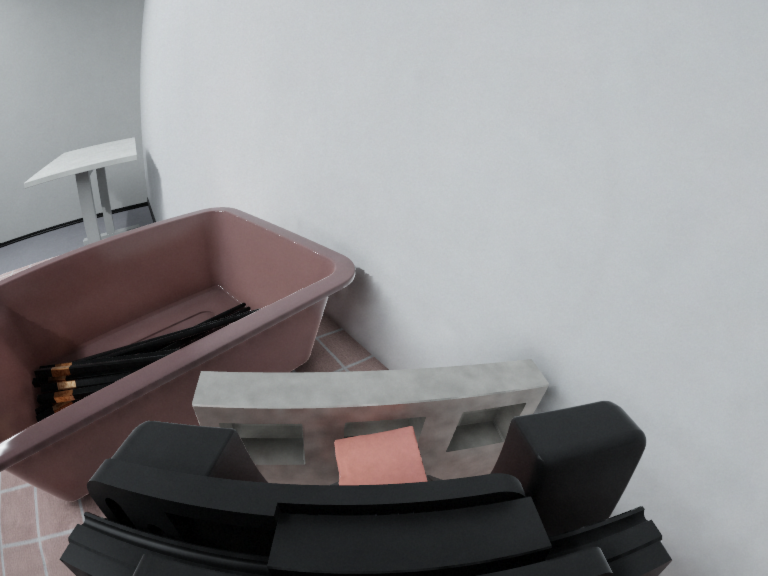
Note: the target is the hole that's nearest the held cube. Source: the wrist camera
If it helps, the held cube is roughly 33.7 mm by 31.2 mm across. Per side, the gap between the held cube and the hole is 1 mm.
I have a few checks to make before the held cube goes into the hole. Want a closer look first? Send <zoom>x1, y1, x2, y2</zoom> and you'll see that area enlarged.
<zoom>280, 340, 460, 520</zoom>
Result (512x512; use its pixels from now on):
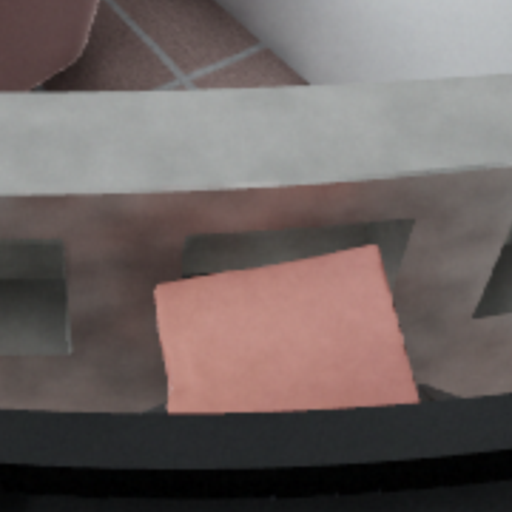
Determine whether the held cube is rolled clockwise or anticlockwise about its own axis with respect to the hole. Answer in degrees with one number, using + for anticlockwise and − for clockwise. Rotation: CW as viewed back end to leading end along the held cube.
+13
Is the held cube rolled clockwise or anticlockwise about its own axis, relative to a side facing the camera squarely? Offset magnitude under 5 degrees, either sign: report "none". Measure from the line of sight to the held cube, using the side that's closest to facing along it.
none
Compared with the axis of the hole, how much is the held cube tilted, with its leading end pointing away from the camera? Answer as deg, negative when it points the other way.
-5
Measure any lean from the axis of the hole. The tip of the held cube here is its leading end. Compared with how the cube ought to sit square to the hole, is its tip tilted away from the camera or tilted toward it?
Toward it
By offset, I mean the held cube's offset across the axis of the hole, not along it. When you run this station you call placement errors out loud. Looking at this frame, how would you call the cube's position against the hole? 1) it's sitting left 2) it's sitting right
1
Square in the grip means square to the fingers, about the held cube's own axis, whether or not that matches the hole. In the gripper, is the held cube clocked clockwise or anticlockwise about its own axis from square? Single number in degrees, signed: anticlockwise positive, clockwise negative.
+3
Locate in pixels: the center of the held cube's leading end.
(275, 309)
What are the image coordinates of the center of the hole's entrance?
(290, 289)
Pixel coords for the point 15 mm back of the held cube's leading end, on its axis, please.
(291, 392)
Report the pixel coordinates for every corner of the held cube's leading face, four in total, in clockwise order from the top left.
(152, 281), (377, 240), (381, 329), (188, 365)
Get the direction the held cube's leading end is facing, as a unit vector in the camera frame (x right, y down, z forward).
[-0.17, -0.58, 0.80]
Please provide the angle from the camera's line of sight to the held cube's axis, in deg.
62 degrees
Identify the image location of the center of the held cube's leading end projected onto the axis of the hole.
(294, 305)
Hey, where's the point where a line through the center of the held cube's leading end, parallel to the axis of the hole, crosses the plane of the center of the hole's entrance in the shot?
(272, 292)
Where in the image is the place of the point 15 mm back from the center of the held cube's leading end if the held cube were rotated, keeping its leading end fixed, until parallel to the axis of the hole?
(292, 388)
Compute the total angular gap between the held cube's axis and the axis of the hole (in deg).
5 degrees
